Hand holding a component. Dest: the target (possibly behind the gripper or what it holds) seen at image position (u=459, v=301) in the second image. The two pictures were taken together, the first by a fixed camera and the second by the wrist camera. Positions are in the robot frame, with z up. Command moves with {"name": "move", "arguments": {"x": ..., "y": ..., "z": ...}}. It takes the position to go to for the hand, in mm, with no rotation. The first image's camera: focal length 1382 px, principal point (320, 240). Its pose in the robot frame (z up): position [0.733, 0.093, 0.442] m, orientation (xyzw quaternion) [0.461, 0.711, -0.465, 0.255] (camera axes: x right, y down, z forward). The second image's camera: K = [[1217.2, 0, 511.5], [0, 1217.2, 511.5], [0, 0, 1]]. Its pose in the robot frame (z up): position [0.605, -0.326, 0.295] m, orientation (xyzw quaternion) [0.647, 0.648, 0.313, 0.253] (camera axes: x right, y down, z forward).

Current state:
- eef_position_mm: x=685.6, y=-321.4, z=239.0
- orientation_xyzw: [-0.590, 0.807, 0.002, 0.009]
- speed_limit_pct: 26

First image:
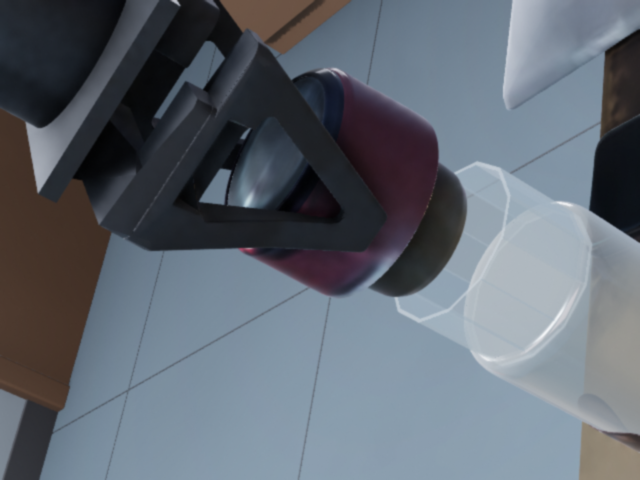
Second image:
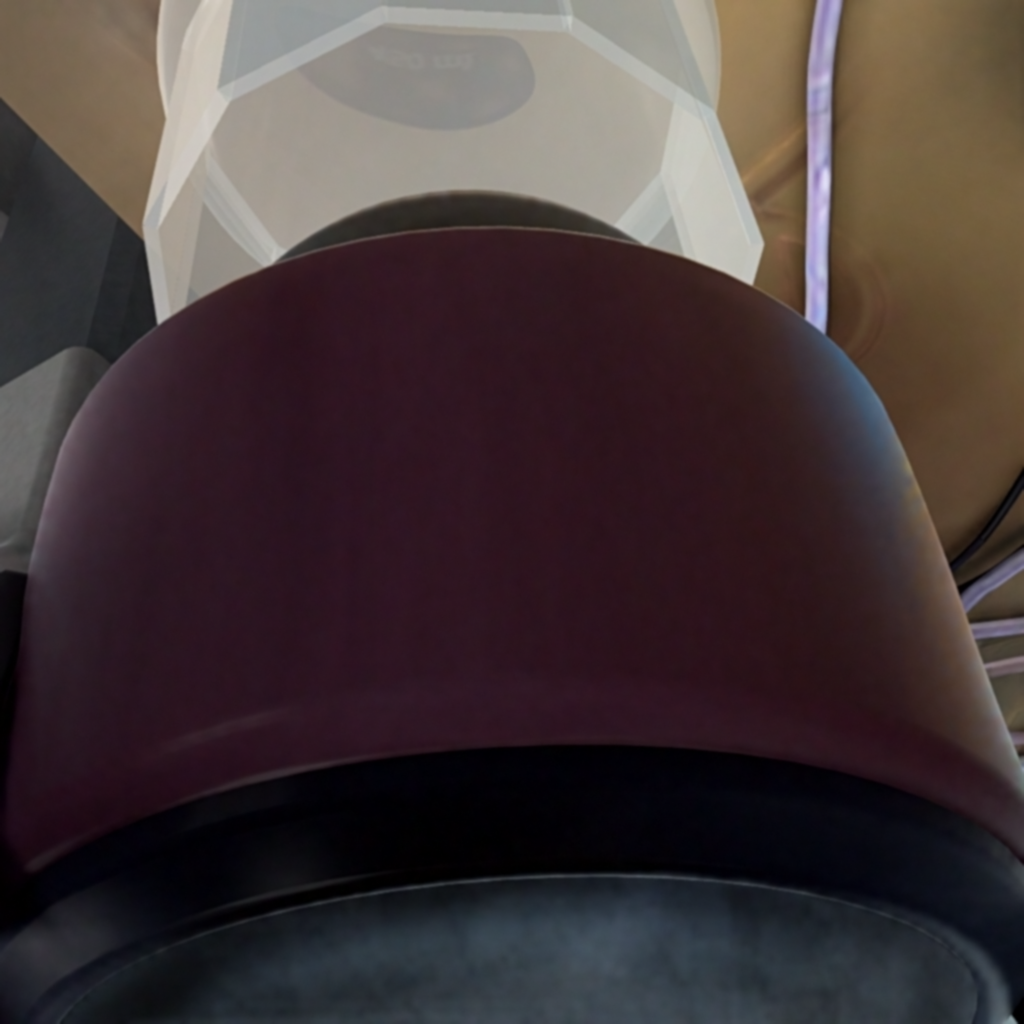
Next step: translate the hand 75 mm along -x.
{"name": "move", "arguments": {"x": 610.6, "y": -321.4, "z": 239.0}}
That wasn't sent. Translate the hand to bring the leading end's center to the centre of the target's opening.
{"name": "move", "arguments": {"x": 682.5, "y": -322.0, "z": 229.8}}
